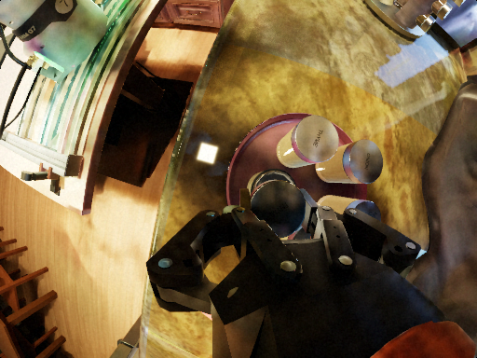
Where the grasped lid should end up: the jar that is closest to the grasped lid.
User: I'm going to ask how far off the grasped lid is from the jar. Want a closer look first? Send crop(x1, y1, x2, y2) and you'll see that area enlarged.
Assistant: crop(210, 130, 340, 260)
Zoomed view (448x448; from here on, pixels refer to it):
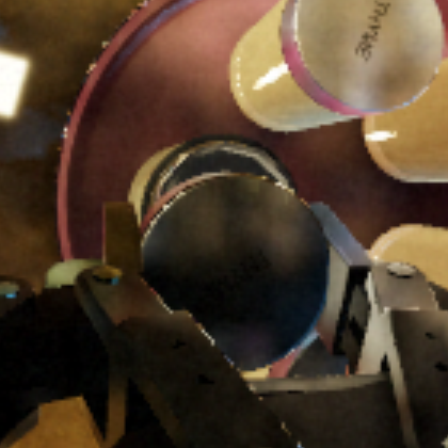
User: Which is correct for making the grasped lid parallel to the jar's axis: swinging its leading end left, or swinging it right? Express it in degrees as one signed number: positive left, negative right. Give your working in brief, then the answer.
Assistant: Leading end at (224, 267)
10 mm back along its center line: (232, 274)
If it were straight, that would be at (232, 274)
The difference has a component of 0.4 px right
At about 4.59 px/mm, that's 0.4 / 4.59 = 0.1 mm
Its tail end leans asin(0.1 / 10) = 1° that way, so its leading end points left
Final answer: -1
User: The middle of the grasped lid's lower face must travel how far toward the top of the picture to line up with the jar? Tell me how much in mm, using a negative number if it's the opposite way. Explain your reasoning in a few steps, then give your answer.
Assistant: Leading end at (224, 267), jar at (229, 218)
Gap along the axis ≈ 15.2 mm
Pushed straight on, it lands at (213, 259)
Its miss has a component of 41.2 px toward the bottom of the picture
Scale that way ≈ 4.01 px/mm
Offset = 41.2 / 4.01 = 10.3 mm
Final answer: +10.3
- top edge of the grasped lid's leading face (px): (225, 172)
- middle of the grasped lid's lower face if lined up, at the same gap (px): (241, 222)
